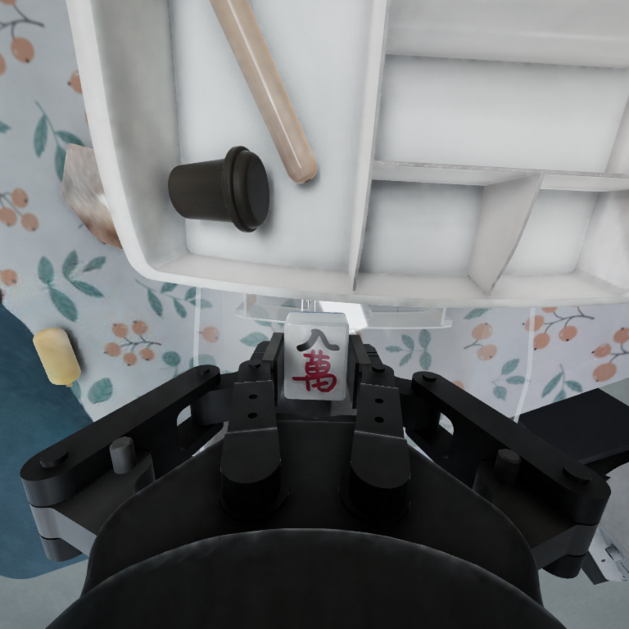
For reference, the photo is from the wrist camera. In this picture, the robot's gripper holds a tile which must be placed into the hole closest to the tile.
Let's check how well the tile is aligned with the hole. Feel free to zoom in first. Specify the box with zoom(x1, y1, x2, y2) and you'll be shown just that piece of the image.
zoom(240, 290, 390, 440)
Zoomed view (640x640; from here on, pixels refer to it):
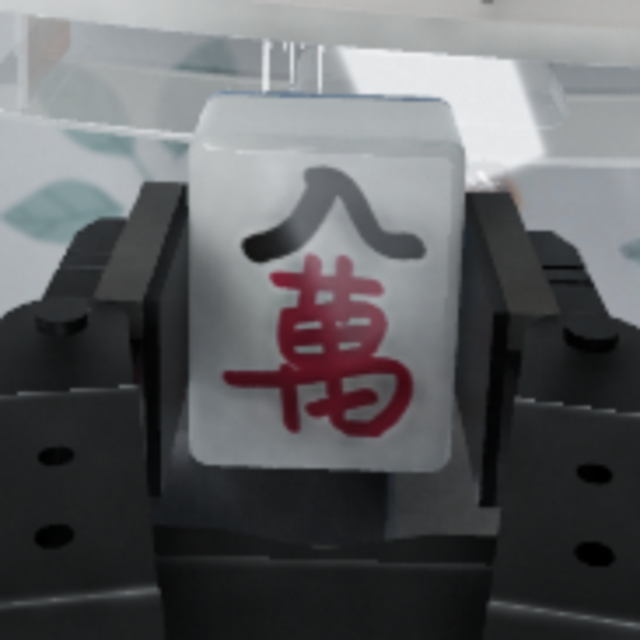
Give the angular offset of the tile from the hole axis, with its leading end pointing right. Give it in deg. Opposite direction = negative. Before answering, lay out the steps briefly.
Leading end at [320, 428]
30 mm back along its center line: [326, 213]
If it were straight, that would be at [329, 216]
The difference has a component of 2.7 px left
At about 8.05 px/mm, that's 2.7 / 8.05 = 0.3 mm
Its rear end leans asin(0.3 / 30) = 1° that way, so its leading end points right
Final answer: 1
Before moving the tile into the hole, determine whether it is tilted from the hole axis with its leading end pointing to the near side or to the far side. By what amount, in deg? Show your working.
Leading end at [320, 428]
30 mm back along its center line: [326, 213]
If it were straight, that would be at [329, 216]
The difference has a component of 2.8 px to the far side
At about 3.08 px/mm, that's 2.8 / 3.08 = 0.9 mm
Its rear end leans asin(0.9 / 30) = 2° that way, so its leading end points to the near side
Final answer: Near side, 2°
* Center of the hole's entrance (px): [262, 485]
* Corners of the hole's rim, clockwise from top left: [141, 430], [390, 438], [400, 547], [114, 538]
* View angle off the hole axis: 56°
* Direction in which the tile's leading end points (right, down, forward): [-0.02, 0.96, 0.27]
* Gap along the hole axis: 7.6 mm
